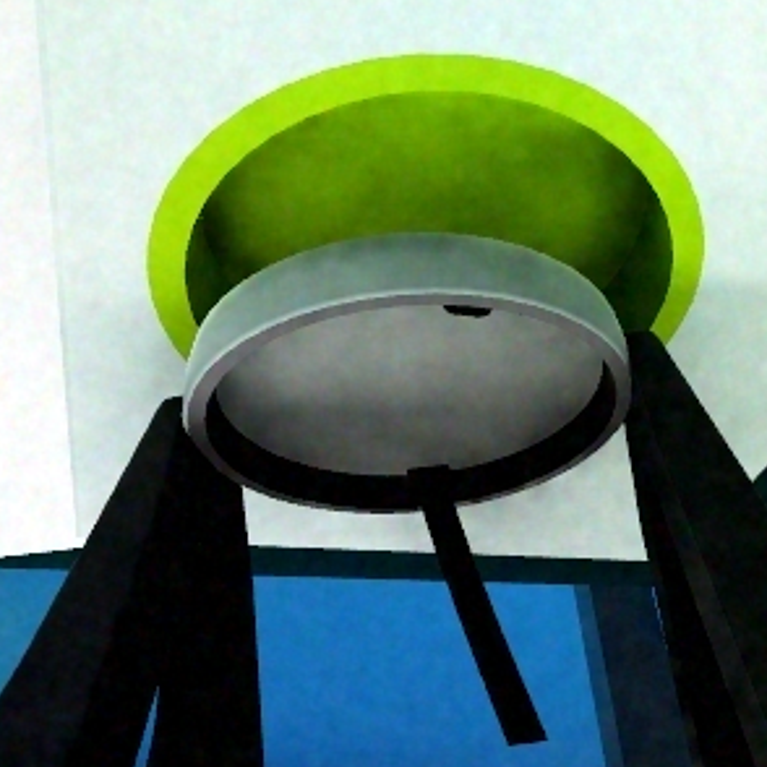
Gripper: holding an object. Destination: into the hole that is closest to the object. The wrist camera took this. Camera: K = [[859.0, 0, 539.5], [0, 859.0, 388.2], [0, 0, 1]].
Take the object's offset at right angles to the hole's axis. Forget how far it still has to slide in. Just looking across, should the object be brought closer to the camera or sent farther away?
closer
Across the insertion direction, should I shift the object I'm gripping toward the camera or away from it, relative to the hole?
I should shift it toward the camera.
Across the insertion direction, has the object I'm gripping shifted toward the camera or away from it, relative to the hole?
It has shifted away from the camera.
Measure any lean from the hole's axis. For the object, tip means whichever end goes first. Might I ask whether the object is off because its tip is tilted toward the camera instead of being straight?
Yes
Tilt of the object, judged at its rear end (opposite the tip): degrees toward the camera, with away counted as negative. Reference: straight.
-6.5°
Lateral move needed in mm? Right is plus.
3 mm
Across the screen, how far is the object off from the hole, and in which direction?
3 mm to the left
